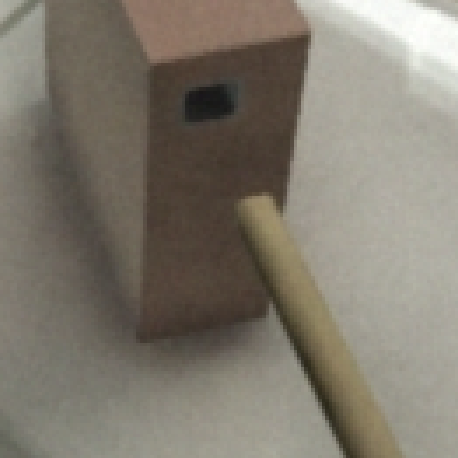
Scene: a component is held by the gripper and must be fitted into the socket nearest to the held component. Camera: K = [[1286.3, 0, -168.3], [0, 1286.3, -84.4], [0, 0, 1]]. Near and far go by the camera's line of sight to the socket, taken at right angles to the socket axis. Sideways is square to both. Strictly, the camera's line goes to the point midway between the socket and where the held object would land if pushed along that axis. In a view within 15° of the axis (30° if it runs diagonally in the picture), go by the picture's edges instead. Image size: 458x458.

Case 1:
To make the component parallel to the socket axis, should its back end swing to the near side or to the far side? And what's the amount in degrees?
1° to the near side

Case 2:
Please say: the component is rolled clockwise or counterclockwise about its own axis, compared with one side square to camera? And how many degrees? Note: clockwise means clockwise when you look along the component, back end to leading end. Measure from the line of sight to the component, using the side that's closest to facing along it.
Hard to tell from this view: somewhere between 26° clockwise and 10° counterclockwise. A closer look or another angle would help.

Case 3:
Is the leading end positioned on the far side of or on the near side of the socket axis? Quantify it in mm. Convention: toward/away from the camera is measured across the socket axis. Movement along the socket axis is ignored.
2.8 mm to the far side

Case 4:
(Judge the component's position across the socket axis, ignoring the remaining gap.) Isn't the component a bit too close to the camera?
No

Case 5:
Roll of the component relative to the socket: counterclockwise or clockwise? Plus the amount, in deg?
Unclear from this view: somewhere between 11° clockwise and 25° counterclockwise. A closer look or another angle would help.

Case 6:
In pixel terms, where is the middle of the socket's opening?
(210, 103)

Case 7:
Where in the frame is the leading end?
(251, 207)

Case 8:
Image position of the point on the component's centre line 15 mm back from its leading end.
(314, 336)

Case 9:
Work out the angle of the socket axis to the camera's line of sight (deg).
53

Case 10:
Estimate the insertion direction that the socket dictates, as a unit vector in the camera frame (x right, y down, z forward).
[-0.14, -0.63, 0.76]

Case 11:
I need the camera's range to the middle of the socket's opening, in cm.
14.7 cm

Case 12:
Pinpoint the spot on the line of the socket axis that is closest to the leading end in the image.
(253, 190)

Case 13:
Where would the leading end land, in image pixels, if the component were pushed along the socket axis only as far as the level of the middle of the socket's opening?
(209, 120)
